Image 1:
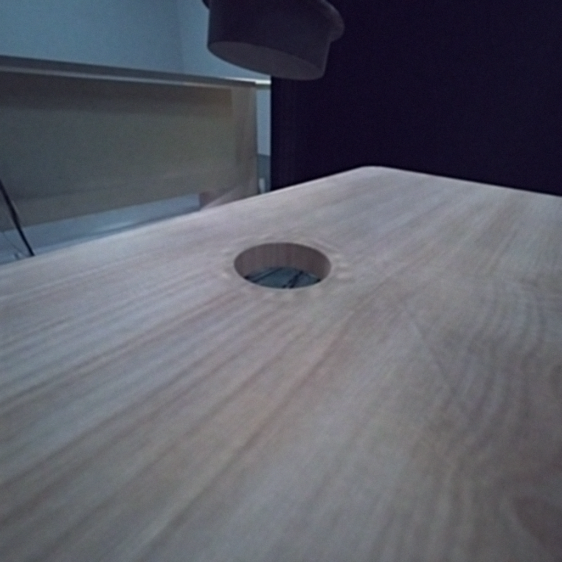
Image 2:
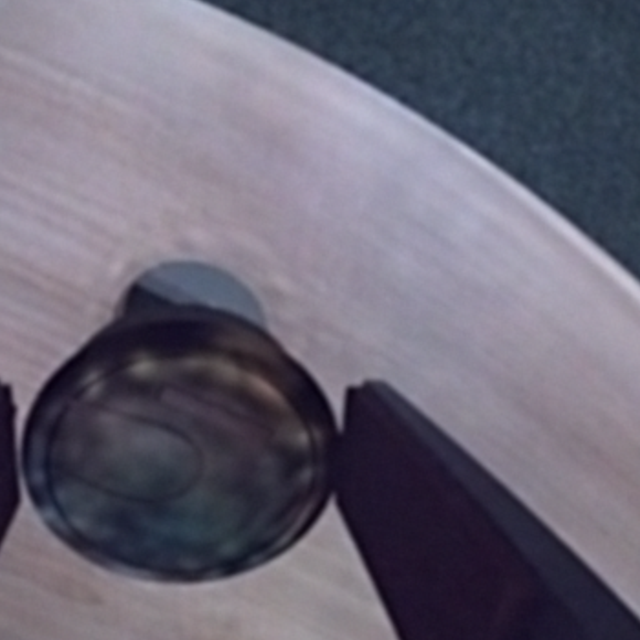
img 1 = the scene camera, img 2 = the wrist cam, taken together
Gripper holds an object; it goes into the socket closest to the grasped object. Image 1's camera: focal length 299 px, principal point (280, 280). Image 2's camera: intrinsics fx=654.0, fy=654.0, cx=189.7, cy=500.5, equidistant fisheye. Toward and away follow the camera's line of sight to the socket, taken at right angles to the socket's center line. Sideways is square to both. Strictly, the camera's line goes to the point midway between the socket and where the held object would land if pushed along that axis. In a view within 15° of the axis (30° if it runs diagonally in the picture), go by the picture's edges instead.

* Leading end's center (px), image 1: (266, 63)
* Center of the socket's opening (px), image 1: (282, 261)
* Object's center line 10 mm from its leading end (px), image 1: (270, 29)
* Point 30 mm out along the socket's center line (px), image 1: (285, 197)
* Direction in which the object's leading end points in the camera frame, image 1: [-0.18, 0.89, 0.41]
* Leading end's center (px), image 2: (181, 419)
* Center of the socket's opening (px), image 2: (188, 339)
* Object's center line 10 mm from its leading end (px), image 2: (182, 454)
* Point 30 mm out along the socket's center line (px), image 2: (170, 379)
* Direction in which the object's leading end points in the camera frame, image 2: [-0.02, -0.63, 0.77]
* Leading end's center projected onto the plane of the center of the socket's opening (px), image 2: (223, 301)
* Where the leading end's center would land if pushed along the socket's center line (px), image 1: (266, 249)
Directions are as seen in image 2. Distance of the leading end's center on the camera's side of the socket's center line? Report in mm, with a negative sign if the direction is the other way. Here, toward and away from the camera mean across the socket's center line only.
13.9
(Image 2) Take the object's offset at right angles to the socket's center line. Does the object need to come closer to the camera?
No.
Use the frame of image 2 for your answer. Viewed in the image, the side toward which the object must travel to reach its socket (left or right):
Left
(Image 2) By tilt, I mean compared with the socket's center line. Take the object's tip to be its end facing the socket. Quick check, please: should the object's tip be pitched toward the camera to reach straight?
No
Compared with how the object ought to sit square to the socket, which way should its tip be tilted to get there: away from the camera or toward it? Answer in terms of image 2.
Away from the camera
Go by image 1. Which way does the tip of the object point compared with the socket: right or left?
Left
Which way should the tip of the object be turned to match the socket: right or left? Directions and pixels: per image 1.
Right
